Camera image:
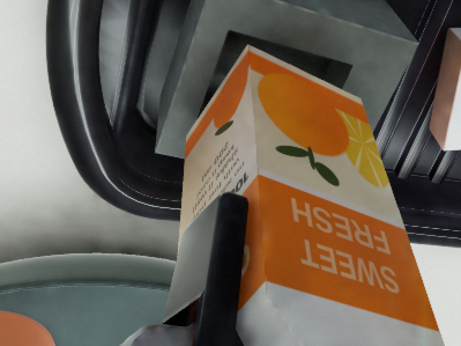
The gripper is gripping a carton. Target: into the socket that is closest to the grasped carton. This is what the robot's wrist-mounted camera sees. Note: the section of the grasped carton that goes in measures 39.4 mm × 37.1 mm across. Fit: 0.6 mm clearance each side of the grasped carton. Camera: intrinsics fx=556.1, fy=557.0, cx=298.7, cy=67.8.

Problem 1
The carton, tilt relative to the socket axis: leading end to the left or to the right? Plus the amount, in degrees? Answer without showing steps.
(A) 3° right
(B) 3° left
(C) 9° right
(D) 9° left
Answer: A

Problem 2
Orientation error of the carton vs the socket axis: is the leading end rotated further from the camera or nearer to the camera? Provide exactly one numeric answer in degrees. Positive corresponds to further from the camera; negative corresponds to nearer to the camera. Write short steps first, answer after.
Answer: If it were straight, the carton would be seen about 35° from end-on
It's seen about 39° from end-on
Its back end leans 39 - 35 = 4° further from the camera, so its leading end points nearer to the camera
=> -4

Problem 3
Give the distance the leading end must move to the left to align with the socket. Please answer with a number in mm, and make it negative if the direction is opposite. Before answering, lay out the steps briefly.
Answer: Leading end at (273, 117), socket at (271, 100)
Gap along the axis ≈ 8.3 mm
Pushed straight in, it lands at (270, 102)
Its miss has a component of 1.7 px to the left
Scale that way ≈ 3.21 px/mm
Offset = 1.7 / 3.21 = 0.5 mm
=> -0.5

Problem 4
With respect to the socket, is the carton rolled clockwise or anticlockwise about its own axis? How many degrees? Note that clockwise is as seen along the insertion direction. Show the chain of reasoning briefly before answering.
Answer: Across its leading end, its midline runs from (215, 92) to (326, 140)
Matched to the socket, that would run from (210, 101) to (332, 131)
So it's rolled about 11° clockwise
=> clockwise, 11°
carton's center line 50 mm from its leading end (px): (291, 257)
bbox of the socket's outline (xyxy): [190, 29, 353, 161]
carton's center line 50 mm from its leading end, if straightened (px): (301, 243)
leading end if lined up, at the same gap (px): (275, 115)
